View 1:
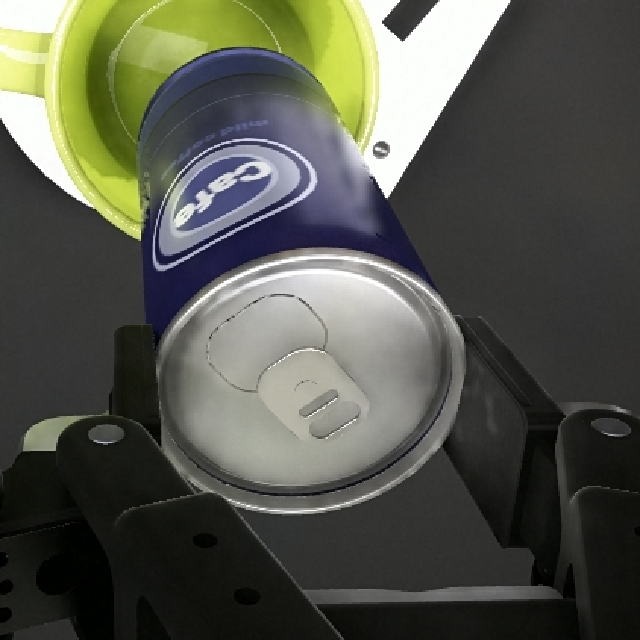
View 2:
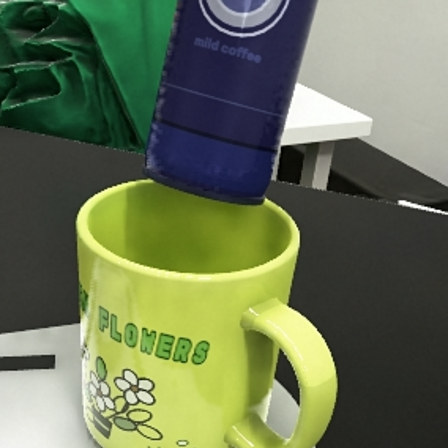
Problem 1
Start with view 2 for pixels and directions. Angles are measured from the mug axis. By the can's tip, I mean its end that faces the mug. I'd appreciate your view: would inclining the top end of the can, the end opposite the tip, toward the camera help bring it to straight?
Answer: Yes

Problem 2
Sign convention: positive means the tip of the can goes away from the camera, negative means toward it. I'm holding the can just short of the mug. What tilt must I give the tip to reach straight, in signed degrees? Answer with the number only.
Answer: 15

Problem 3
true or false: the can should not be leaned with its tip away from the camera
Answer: false

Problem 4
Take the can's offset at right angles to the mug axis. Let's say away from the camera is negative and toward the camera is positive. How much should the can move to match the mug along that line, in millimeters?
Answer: +13.8 mm

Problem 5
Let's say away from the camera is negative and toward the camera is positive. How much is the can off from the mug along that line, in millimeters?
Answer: -13.8 mm

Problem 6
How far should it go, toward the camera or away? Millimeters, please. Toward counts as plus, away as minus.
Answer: +13.8 mm

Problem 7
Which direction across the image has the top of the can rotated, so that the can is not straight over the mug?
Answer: Right

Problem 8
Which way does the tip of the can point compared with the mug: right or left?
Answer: Left

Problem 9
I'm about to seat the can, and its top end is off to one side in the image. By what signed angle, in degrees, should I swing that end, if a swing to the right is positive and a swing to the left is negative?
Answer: -9°

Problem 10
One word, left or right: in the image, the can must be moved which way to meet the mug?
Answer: left

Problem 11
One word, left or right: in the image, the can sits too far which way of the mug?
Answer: right

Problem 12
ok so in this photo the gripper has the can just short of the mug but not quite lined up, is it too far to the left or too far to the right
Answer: too far to the right
